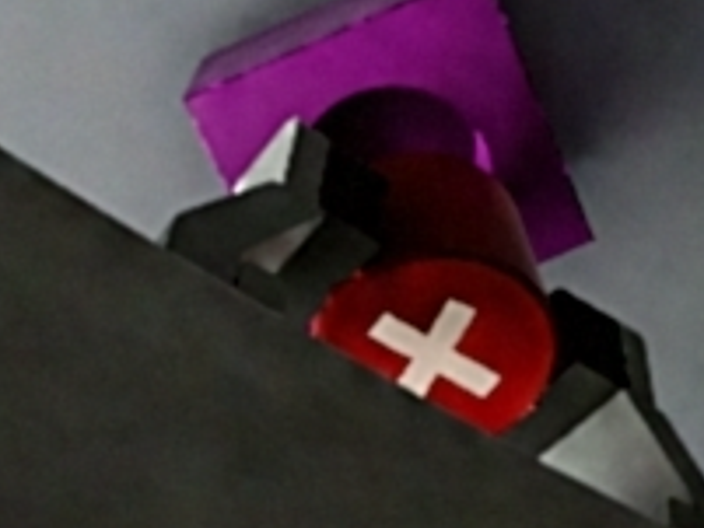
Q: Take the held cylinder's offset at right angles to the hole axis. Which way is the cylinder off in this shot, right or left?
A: It's off to the right.
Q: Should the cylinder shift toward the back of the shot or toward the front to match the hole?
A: Toward the front
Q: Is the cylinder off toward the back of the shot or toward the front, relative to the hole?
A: Toward the back
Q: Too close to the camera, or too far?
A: Too far.
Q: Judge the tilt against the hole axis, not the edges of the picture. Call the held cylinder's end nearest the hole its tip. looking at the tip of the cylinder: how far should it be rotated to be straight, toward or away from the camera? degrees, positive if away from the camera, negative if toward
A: +6.8°
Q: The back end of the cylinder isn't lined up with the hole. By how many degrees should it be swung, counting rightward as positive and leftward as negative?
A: +1.6°
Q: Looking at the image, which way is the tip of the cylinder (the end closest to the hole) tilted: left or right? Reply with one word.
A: right
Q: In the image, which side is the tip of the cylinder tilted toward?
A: Right
